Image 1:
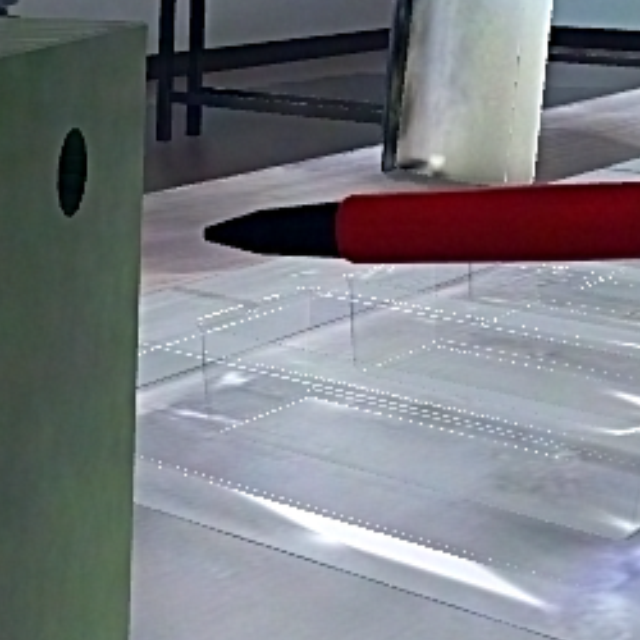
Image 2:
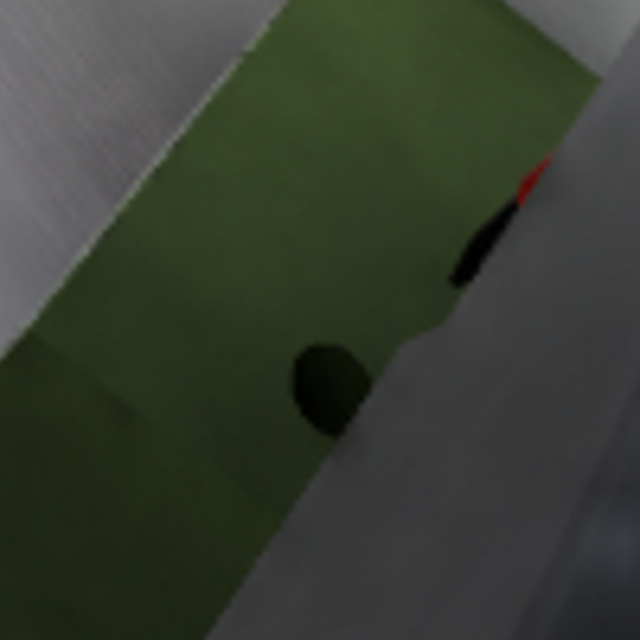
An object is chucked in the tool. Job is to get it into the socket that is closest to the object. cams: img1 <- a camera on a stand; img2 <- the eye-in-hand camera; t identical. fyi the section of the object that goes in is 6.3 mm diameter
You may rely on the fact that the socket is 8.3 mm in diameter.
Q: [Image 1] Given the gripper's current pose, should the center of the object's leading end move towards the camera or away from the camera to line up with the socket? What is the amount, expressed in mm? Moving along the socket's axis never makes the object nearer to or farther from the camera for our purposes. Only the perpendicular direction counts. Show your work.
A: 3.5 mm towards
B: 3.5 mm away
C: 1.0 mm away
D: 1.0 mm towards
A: Image 1: leading end at [205, 234], socket at [72, 172]
Image 2: leading end at [455, 280], socket at [334, 389]
Let g be the gap along the axis, d the offset away from image 1's camera, and s the offset downward in image 1
s ≈ 4.6 mm
In image 1 it looks 12.1 mm out along the axis: 0.95 g + 0.32 d - 0.01 s = 12.1
In image 2 it looks 0.4 mm across the axis (down is positive): -0.99 d - 0.13 s = 0.4
Solving: g = 13.1 mm, d = -1.0 mm
Answer: C

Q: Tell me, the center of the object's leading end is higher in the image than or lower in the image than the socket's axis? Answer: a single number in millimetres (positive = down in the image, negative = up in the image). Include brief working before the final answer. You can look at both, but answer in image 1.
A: Leading end at [205, 234], socket at [72, 172]
Gap along the axis ≈ 13.1 mm
Pushed straight in, it lands at [65, 222]
Its miss has a component of 49.9 px down in the image
Scale that way ≈ 10.89 px/mm
Offset = 49.9 / 10.89 = 4.6 mm
Answer: +4.6

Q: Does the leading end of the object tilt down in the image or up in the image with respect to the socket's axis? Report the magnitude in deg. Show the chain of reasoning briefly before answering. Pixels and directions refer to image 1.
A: Leading end at [205, 234]
30 mm back along its center line: [568, 223]
If it were straight, that would be at [568, 265]
The difference has a component of 42.1 px up in the image
At about 12.42 px/mm, that's 42.1 / 12.42 = 3.4 mm
Its back end leans asin(3.4 / 30) = 7° that way, so its leading end points down in the image
Answer: Down, 7°

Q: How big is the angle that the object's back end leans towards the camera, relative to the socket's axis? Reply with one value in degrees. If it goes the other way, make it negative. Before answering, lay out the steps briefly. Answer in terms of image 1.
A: If it were straight, the object would be seen about 76° from end-on
It's seen about 73° from end-on
Its back end leans 76 - 73 = 3° towards the camera, so its leading end points away from the camera
Answer: +3
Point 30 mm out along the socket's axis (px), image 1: [408, 197]
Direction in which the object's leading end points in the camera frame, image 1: [-0.89, 0.03, 0.45]
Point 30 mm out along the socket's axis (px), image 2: [553, 180]
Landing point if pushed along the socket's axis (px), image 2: [367, 363]
